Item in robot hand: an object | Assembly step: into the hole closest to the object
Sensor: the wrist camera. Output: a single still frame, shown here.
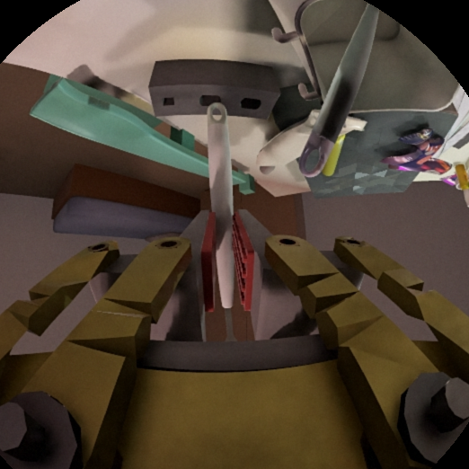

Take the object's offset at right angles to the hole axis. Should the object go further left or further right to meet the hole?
left

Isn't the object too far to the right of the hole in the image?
Yes

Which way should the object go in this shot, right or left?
It should go left.

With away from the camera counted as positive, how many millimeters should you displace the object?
7.8 mm

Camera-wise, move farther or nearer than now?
Farther
